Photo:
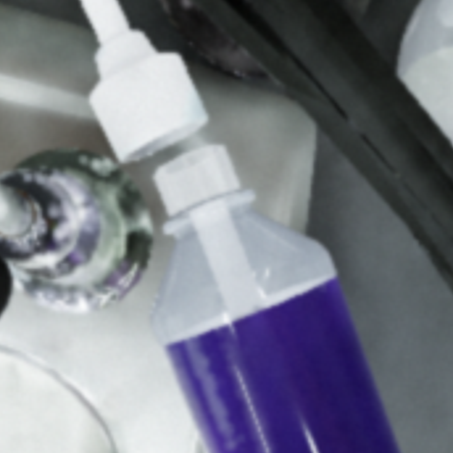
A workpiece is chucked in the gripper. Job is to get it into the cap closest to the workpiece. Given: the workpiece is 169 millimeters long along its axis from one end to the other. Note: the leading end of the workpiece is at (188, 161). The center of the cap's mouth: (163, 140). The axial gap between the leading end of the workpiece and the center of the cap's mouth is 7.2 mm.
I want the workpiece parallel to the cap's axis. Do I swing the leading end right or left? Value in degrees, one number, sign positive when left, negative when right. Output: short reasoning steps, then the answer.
Leading end at (188, 161)
50 mm back along its center line: (264, 353)
If it were straight, that would be at (273, 345)
The difference has a component of 10.9 px left
At about 3.84 px/mm, that's 10.9 / 3.84 = 2.8 mm
Its rear end leans asin(2.8 / 50) = 3° that way, so its leading end points right
So: 3
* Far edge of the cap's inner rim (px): (166, 145)
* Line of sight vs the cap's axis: 83°
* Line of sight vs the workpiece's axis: 79°
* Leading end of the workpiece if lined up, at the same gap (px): (177, 169)
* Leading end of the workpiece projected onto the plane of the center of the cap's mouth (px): (175, 131)
